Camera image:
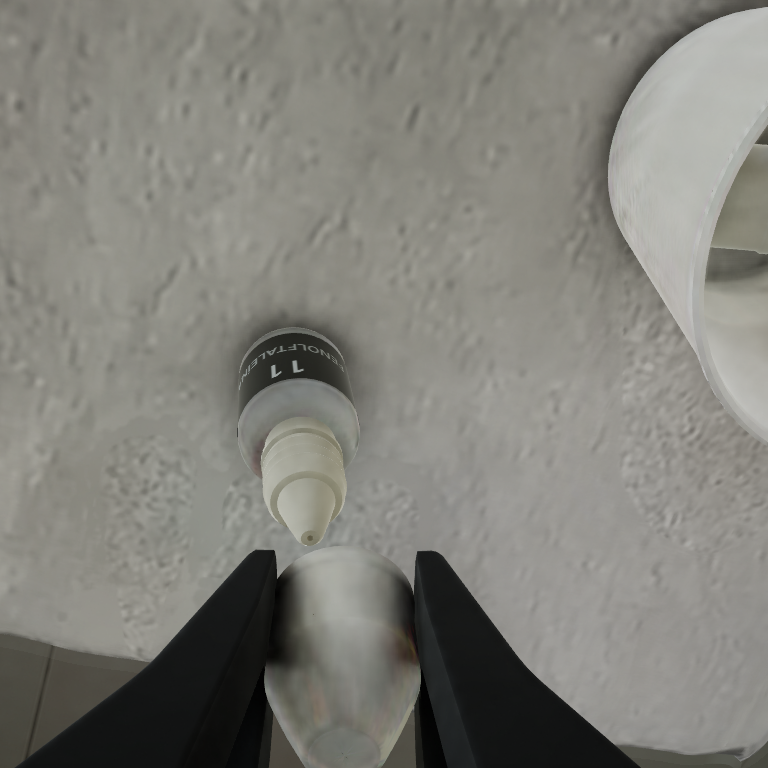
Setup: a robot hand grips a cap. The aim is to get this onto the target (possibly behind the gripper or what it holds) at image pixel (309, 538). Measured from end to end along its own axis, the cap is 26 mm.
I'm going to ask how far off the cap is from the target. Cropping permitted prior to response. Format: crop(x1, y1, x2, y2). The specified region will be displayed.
crop(150, 378, 540, 768)
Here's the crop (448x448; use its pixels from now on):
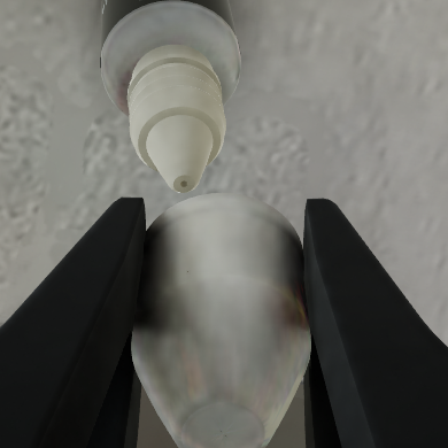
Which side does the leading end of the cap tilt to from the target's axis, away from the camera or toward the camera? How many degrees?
away, 4°
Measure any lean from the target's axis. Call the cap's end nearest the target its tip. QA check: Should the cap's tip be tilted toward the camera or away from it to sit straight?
The tip should be tilted 4° toward the camera.
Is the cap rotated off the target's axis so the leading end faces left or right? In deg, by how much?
right, 3°
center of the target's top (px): [183, 184]
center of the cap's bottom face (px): [220, 261]
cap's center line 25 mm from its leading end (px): [223, 429]
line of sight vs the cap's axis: 37°
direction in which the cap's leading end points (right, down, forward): [-0.05, -0.38, 0.92]
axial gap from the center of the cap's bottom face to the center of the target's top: 15 mm
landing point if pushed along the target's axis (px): [212, 182]
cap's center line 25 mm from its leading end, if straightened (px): [238, 442]
